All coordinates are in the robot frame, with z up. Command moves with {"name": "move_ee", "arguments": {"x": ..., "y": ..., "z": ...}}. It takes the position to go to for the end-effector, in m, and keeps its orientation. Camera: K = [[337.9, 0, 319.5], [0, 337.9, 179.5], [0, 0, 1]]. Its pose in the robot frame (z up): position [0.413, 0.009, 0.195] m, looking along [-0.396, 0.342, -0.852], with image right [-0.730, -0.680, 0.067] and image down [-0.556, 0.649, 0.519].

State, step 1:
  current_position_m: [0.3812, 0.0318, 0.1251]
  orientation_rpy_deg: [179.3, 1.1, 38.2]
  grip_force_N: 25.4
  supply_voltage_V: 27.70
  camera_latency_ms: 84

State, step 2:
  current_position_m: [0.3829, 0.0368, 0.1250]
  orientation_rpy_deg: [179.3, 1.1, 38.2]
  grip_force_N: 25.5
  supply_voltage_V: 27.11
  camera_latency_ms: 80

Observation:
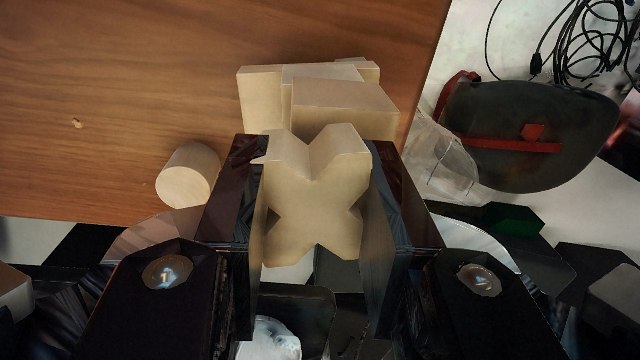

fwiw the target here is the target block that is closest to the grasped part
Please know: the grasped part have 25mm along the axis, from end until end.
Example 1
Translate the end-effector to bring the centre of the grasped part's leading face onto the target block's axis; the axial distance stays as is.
{"name": "move_ee", "arguments": {"x": 0.3767, "y": 0.0303, "z": 0.1250}}
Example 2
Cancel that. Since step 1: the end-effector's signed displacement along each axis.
[0.0017, 0.0050, -0.0001]
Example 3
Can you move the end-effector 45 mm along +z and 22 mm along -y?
{"name": "move_ee", "arguments": {"x": 0.3829, "y": 0.0148, "z": 0.1700}}
